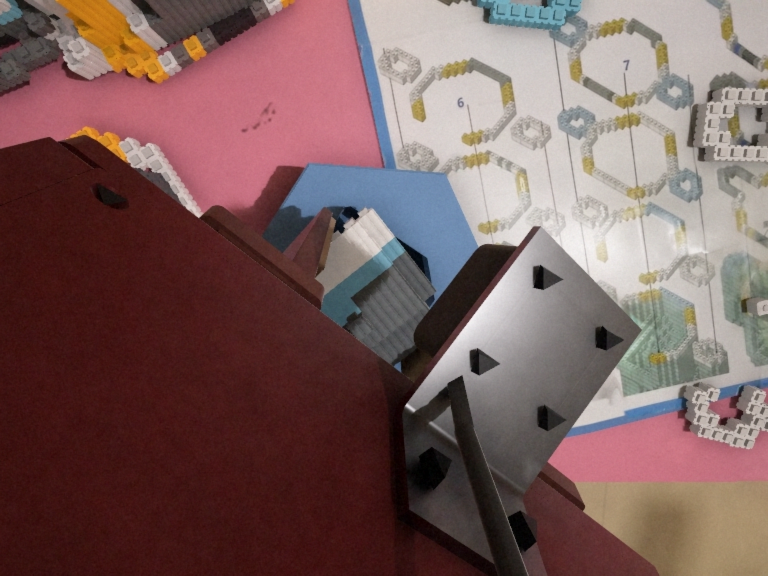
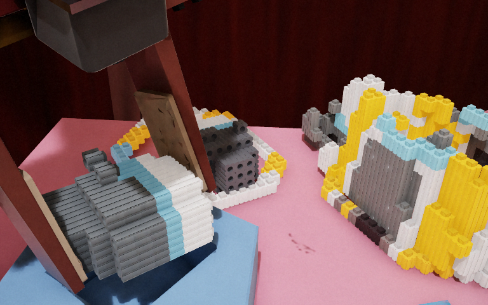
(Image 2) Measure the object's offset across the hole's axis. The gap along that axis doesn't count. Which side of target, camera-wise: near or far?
Far.

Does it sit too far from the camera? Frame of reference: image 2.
Yes.

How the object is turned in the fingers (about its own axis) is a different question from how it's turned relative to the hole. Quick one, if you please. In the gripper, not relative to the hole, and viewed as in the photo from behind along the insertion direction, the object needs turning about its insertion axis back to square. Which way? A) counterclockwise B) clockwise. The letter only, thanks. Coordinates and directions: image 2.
A

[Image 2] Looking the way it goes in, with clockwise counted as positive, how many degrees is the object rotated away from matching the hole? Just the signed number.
+18

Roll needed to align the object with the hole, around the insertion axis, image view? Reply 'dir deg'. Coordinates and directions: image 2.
ccw 18

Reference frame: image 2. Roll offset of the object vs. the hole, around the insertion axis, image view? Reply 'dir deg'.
cw 18
